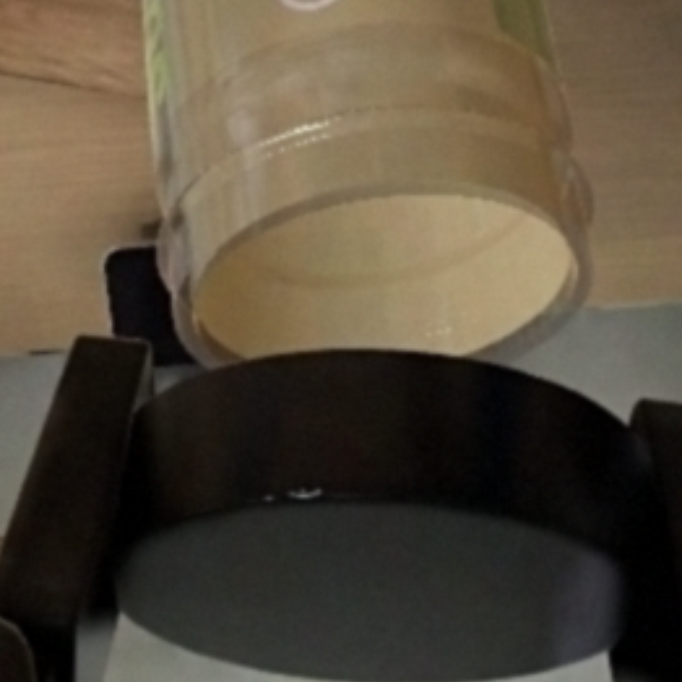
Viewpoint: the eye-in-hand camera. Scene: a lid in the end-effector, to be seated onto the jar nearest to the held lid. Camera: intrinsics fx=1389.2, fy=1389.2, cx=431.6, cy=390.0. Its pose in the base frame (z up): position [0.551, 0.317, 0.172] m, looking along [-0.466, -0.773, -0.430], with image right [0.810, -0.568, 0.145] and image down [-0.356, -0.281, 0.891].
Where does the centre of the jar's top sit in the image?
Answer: (387, 305)
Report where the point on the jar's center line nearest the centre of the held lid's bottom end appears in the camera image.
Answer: (416, 501)
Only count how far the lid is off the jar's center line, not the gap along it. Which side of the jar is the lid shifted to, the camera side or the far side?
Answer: The camera side, 7.1 mm.
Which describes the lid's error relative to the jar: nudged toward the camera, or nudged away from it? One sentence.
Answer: It's nudged toward the camera.
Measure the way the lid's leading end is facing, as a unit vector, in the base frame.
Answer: [0.12, -0.14, -0.98]
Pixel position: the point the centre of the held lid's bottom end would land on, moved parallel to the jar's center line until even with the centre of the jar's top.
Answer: (356, 275)
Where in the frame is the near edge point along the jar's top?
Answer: (371, 184)
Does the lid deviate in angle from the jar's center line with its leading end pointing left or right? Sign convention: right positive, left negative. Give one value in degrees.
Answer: 10
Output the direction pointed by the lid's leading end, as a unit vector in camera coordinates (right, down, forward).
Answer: [0.03, -0.88, 0.47]
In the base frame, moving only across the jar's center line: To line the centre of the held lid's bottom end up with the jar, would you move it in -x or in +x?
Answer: -x
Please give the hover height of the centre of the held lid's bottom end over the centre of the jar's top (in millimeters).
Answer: 22.8 mm
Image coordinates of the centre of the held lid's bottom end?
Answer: (384, 479)
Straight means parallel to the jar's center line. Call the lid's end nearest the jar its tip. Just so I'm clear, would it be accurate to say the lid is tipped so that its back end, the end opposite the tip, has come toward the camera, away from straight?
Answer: Yes
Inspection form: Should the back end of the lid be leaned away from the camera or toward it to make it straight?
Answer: The back end should be leaned 3° away from the camera.
